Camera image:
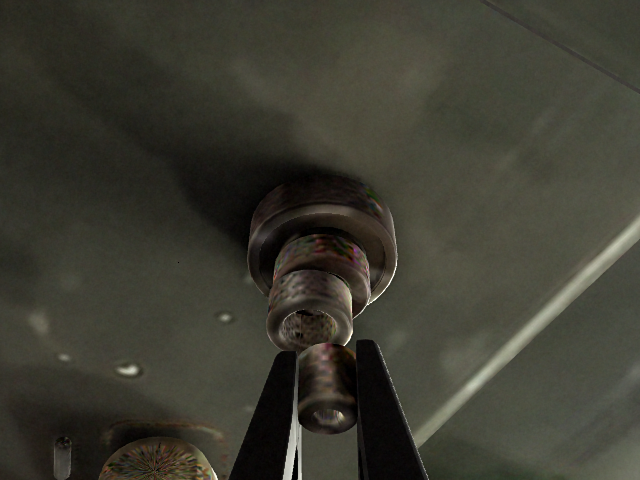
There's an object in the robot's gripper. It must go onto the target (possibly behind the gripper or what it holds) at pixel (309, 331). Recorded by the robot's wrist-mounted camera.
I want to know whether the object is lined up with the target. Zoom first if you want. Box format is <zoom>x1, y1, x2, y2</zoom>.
<zoom>190, 240, 430, 480</zoom>
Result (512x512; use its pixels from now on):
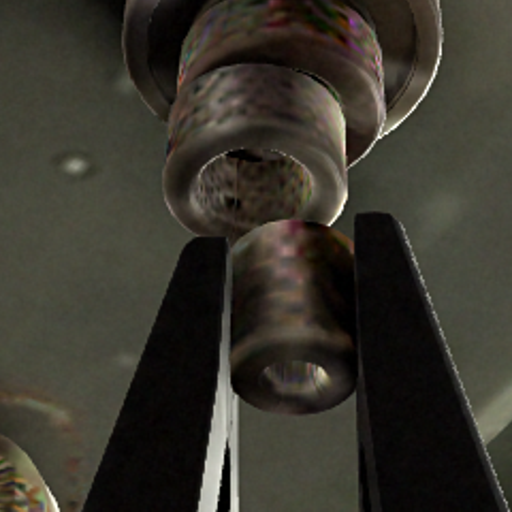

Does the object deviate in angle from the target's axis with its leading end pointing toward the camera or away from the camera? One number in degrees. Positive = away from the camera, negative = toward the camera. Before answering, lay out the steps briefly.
If it were straight, the object would be seen about 49° from end-on
It's seen about 53° from end-on
Its tail end leans 53 - 49 = 4° away from the camera, so its leading end points toward the camera
Final answer: -4

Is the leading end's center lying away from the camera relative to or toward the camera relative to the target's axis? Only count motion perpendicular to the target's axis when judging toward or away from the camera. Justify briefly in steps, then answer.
Leading end at [294, 255], target at [255, 195]
Gap along the axis ≈ 4.7 mm
Pushed straight on, it lands at [294, 214]
Its miss has a component of 18.6 px away from the camera
Scale that way ≈ 8.0 px/mm
Offset = 18.6 / 8.0 = 2.3 mm
Final answer: away

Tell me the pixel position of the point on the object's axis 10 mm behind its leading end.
[295, 357]

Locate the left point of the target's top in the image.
[161, 195]

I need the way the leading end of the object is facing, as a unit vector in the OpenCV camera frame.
[0.00, -0.69, 0.72]

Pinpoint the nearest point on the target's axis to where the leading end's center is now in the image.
[254, 236]

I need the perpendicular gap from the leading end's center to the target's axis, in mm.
4.1 mm
